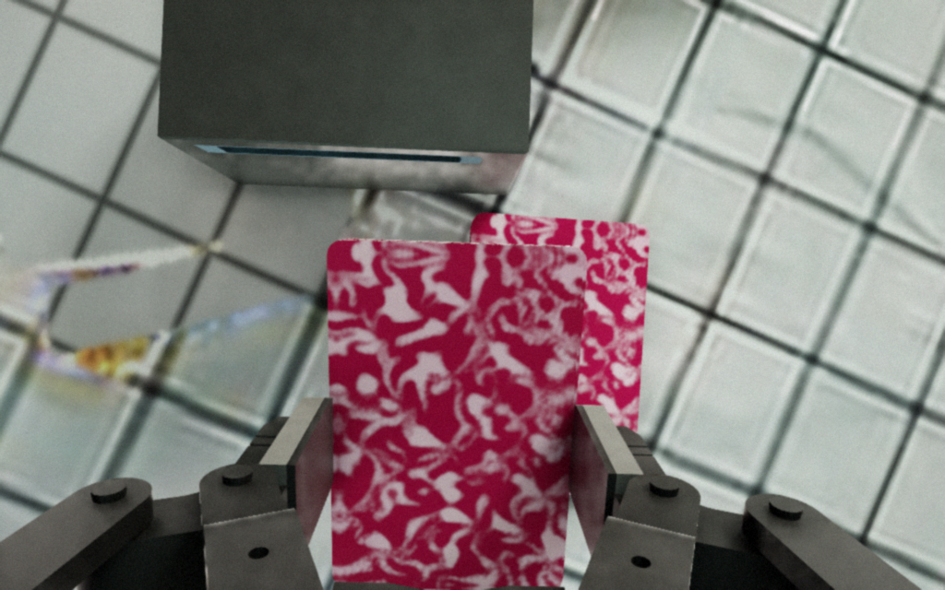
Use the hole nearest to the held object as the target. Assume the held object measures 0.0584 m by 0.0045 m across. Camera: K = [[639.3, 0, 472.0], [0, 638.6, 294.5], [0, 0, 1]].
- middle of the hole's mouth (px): (341, 154)
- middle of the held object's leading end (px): (459, 241)
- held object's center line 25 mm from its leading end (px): (455, 347)
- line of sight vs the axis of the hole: 77°
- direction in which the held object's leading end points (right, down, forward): [0.04, -0.98, -0.22]
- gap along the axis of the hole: 22.5 mm
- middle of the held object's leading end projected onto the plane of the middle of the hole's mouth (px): (462, 142)
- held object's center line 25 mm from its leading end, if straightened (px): (455, 352)
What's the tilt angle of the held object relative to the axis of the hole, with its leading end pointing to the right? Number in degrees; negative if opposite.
-1
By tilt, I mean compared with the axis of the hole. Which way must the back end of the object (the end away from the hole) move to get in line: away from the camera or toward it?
Toward it
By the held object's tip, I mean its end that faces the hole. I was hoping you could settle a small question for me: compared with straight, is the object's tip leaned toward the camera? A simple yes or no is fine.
Yes
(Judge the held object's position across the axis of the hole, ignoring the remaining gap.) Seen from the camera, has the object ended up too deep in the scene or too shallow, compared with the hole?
Too shallow
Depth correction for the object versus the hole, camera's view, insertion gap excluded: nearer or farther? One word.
farther
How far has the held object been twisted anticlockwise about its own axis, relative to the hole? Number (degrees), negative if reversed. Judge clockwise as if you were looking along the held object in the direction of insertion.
0
